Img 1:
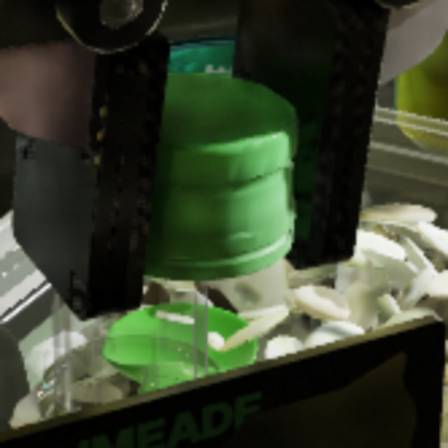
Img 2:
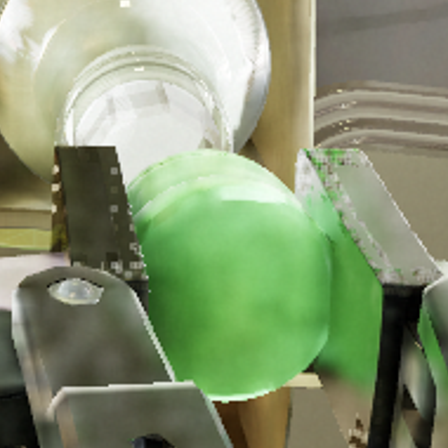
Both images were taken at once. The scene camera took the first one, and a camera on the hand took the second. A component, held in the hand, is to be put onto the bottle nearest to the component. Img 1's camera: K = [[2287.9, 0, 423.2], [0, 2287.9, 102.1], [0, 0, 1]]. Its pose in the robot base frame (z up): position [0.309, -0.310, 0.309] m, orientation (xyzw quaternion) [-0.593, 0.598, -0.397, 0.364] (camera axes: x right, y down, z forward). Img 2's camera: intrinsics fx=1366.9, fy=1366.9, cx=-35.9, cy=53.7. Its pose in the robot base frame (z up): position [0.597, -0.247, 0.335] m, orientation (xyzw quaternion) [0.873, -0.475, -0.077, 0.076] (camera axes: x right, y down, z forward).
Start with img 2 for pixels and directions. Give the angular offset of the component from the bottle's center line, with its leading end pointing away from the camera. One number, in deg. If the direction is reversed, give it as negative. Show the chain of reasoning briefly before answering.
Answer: If it were straight, the component would be seen about 21° from end-on
It's seen about 20° from end-on
Its rear end leans 21 - 20 = 1° closer to the camera, so its leading end points farther from the camera
=> 1
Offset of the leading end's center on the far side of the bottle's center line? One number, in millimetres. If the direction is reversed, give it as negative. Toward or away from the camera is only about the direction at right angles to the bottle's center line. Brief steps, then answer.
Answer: Img 2: leading end at (201, 248), bottle at (153, 178)
Img 1: leading end at (190, 238), bottle at (130, 295)
Let g be the gap along the axis, d the offset away from img 2's camera, and s the offset to the right in img 2
s ≈ 3.4 mm
In img 2 it looks 9.6 mm out along the axis: 0.3 g + 0.95 d - 0.03 s = 9.6
In img 1 it looks 6.7 mm out along the axis: 0.87 g - 0.36 d + 0.34 s = 6.7
Solving: g = 9.4 mm, d = 7.3 mm
=> 7.3
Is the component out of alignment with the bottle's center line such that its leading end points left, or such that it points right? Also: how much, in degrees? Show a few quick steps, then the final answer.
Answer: Leading end at (201, 248)
10 mm back along its center line: (215, 275)
If it were straight, that would be at (210, 278)
The difference has a component of 5.7 px right
At about 8.75 px/mm, that's 5.7 / 8.75 = 0.7 mm
Its rear end leans asin(0.7 / 10) = 4° that way, so its leading end points left
=> 4 deg left
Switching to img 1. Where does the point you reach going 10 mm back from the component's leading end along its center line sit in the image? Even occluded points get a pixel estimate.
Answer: (192, 163)
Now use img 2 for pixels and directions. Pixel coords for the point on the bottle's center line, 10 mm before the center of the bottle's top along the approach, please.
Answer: (159, 202)
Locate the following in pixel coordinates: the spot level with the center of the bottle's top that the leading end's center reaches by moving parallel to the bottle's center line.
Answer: (193, 223)
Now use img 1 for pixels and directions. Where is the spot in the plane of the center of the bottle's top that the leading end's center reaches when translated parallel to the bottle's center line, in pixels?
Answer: (191, 304)
